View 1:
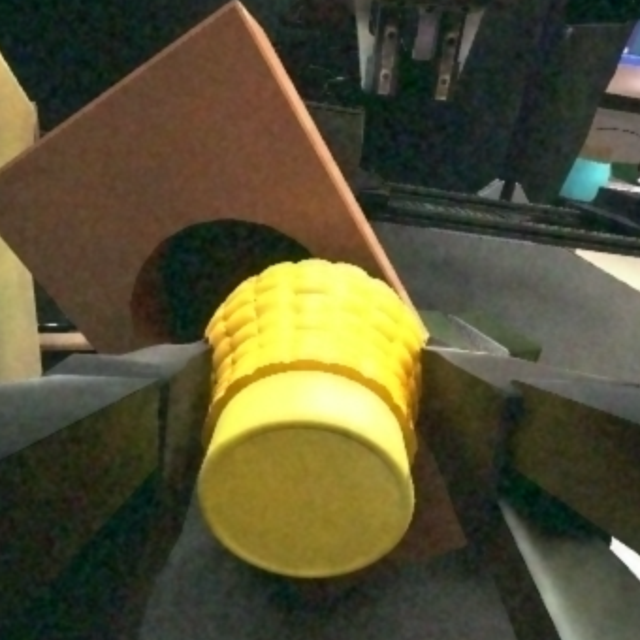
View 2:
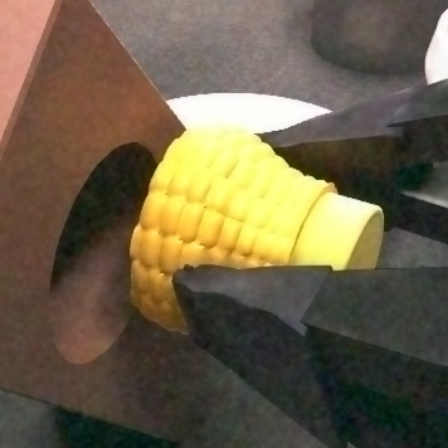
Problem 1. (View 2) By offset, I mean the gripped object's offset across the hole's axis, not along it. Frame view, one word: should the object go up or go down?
down
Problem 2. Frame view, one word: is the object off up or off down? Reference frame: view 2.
up
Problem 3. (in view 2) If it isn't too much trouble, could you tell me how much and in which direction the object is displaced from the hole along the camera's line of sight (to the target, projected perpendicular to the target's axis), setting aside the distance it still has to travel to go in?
12.9 mm away from the camera
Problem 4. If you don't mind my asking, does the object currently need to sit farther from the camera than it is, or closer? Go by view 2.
closer
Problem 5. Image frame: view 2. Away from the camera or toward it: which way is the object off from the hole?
away
